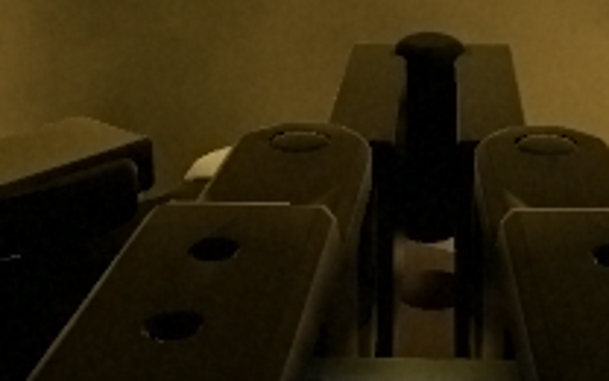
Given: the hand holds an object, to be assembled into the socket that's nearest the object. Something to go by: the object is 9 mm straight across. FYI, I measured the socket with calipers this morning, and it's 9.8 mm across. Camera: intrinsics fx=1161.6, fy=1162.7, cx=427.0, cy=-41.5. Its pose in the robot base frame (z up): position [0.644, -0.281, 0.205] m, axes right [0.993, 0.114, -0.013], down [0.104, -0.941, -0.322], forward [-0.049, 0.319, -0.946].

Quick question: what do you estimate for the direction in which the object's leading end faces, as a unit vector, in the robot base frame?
[0.08, -0.83, -0.55]
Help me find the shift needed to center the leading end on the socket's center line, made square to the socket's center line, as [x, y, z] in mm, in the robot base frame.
[0.3, 1.9, -2.9]
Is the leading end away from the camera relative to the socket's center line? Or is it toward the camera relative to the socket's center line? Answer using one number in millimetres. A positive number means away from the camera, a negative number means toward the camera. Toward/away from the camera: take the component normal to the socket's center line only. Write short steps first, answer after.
Leading end at (428, 231), socket at (432, 289)
Gap along the axis ≈ 9.8 mm
Pushed straight in, it lands at (428, 303)
Its miss has a component of 14.2 px toward the camera
Scale that way ≈ 4.16 px/mm
Offset = 14.2 / 4.16 = 3.4 mm
Answer: -3.4
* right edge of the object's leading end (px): (464, 231)
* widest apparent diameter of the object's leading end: 72 px
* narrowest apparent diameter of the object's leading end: 35 px
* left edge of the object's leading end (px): (391, 231)
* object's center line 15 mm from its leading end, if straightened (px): (428, 116)
